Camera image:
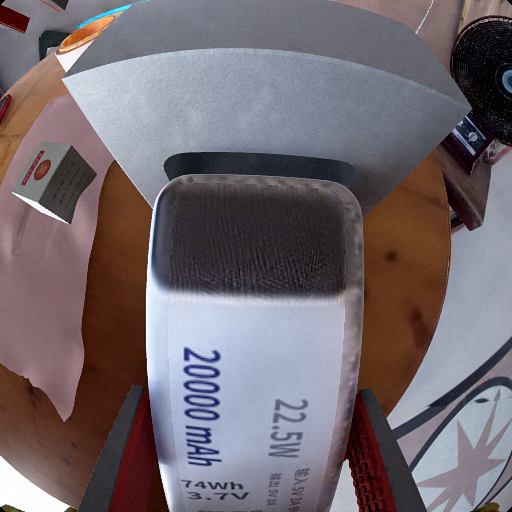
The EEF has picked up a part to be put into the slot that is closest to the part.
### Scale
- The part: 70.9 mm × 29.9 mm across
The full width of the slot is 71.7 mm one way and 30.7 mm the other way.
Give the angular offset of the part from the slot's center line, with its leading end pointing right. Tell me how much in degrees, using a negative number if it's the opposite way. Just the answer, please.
0

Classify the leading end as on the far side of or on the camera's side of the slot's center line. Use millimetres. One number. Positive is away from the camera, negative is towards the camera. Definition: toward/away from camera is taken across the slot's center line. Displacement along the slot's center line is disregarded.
-3

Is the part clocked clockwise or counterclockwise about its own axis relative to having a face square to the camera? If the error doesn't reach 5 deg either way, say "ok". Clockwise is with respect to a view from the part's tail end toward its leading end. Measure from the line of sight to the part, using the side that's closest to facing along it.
ok

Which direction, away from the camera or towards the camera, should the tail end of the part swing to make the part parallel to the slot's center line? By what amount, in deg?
8 deg towards

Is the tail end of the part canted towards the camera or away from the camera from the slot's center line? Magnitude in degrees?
8 deg away

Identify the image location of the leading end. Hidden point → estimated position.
(259,185)

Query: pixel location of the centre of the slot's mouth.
(260,178)

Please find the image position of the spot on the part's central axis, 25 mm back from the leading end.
(257,254)

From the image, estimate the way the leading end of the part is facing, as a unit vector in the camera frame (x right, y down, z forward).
[0.03, -0.99, 0.12]

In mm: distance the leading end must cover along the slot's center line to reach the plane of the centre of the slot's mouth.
5 mm

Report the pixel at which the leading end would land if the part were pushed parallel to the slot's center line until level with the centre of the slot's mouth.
(259,174)

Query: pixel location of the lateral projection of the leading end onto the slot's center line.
(260,188)

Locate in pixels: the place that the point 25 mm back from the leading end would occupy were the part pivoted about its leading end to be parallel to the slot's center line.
(257,252)

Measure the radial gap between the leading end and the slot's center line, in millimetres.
3
